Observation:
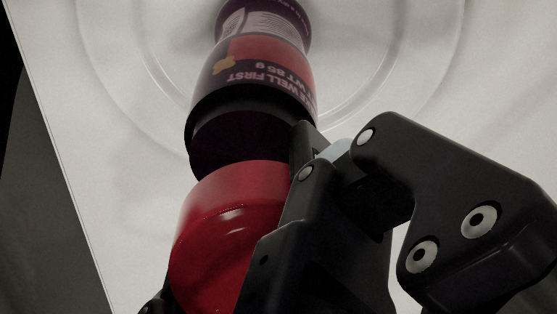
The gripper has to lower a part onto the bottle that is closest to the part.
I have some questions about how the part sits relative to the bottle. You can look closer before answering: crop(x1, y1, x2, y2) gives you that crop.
crop(110, 24, 400, 314)
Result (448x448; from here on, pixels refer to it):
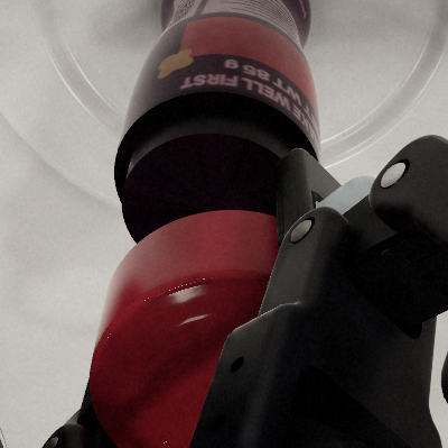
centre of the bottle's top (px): (214, 212)
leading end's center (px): (230, 318)
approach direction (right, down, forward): [0.02, -0.60, 0.80]
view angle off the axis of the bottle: 37.9 deg
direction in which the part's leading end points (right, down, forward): [-0.04, -0.48, 0.87]
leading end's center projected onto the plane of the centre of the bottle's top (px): (237, 221)
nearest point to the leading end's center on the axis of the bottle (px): (203, 308)
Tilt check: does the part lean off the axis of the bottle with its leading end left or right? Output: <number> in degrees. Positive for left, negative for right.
3.0
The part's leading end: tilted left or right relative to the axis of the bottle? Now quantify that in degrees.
left, 3.0 deg
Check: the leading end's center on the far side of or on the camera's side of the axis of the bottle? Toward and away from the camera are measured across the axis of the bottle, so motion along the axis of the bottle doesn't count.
far side
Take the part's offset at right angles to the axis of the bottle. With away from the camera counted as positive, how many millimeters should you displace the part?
-2.0 mm
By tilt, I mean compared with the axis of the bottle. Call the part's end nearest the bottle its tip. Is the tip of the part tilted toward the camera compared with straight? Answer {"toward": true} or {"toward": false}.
{"toward": false}
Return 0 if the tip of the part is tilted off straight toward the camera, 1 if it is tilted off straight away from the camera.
1
